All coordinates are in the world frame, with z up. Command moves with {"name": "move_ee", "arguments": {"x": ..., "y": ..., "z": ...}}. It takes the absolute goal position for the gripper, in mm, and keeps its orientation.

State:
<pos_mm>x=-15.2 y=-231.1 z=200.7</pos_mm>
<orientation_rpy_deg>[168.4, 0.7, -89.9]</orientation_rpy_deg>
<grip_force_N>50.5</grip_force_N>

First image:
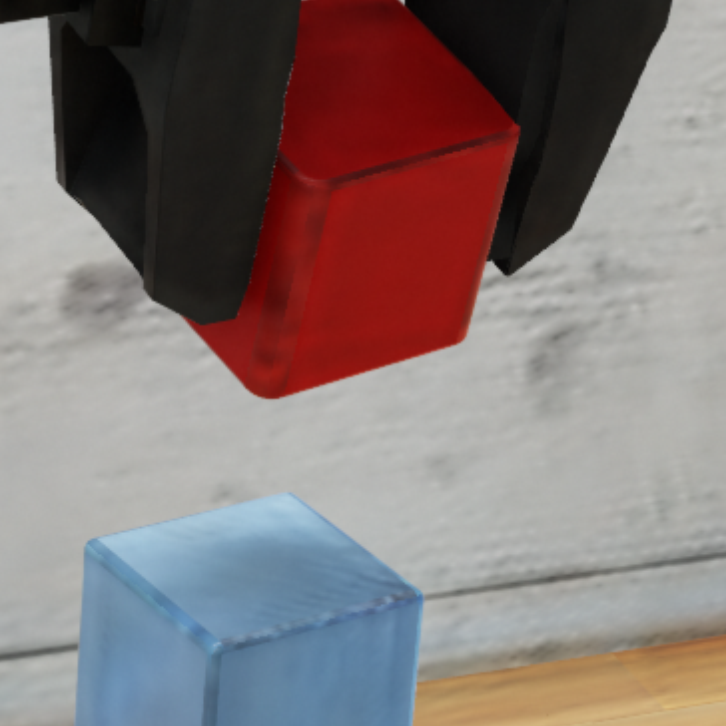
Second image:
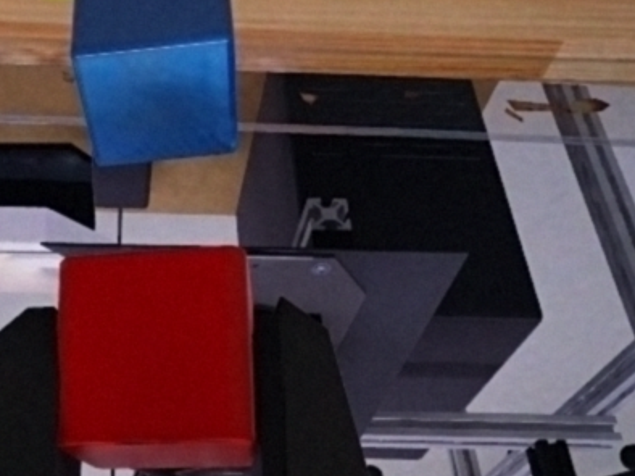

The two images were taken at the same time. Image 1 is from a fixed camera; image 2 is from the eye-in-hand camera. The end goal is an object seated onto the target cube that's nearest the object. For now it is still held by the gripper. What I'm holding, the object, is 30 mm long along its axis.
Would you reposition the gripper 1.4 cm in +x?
{"name": "move_ee", "arguments": {"x": -1.2, "y": -231.1, "z": 200.7}}
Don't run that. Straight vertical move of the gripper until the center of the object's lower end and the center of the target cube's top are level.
{"name": "move_ee", "arguments": {"x": -15.2, "y": -231.1, "z": 164.6}}
